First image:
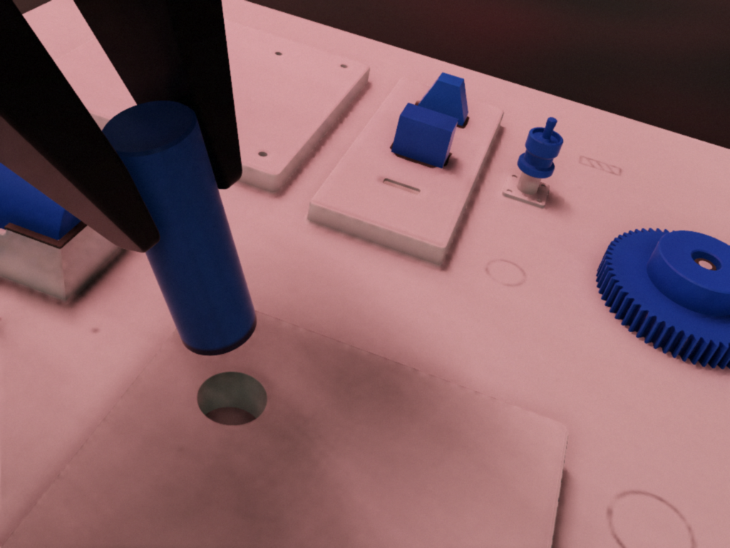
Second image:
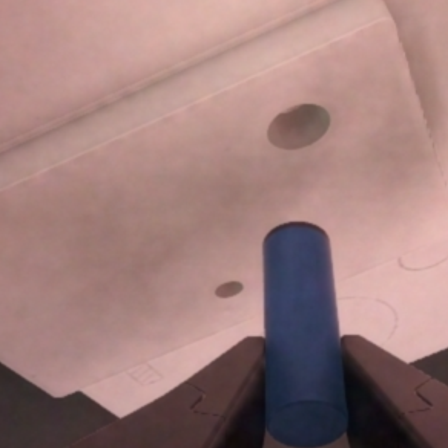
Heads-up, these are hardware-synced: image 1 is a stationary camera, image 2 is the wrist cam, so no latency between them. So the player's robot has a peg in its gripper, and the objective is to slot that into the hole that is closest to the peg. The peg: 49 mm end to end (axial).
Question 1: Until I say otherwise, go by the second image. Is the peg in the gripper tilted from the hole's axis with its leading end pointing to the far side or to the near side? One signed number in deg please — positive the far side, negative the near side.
13
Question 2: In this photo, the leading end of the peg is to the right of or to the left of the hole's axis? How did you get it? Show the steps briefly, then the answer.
Leading end at x=296, y=244, hole at x=299, y=127
Gap along the axis ≈ 33.0 mm
Pushed straight in, it lands at x=261, y=143
Its miss has a component of 40.5 px left
Scale that way ≈ 3.86 px/mm
Offset = 40.5 / 3.86 = 10.5 mm
=> Left
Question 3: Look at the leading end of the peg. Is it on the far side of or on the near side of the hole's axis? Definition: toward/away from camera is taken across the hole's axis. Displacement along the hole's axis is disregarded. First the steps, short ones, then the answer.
The second image: leading end at x=296, y=244, hole at x=299, y=127
The first image: leading end at x=219, y=327, hole at x=232, y=397
Let g be the gap along the axis, d the offset away from the second image's camera, and s the offset to the right in the second image
s ≈ -10.5 mm
In the second image it looks 25.4 mm out along the axis: 0.76 g + 0.65 d + 0.02 s = 25.4
In the first image it looks 14.1 mm out along the axis: 0.65 g - 0.35 d + 0.68 s = 14.1
Solving: g = 33.1 mm, d = 0.7 mm
=> Far side
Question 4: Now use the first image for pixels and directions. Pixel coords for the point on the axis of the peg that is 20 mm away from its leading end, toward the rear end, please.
x=194, y=256
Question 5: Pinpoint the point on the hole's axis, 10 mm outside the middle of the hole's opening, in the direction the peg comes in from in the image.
x=235, y=369
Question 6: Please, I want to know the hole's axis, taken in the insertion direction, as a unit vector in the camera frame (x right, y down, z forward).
[-0.17, 0.76, 0.63]
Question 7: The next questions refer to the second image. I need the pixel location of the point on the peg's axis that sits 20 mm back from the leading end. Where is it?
x=300, y=309
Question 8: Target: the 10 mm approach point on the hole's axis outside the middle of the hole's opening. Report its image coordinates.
x=310, y=156
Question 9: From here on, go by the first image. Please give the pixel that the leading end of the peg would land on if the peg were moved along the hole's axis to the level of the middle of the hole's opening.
x=211, y=427
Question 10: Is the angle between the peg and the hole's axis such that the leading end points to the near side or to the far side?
Far side
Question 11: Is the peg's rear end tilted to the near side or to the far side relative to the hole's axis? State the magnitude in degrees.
3 degrees to the near side
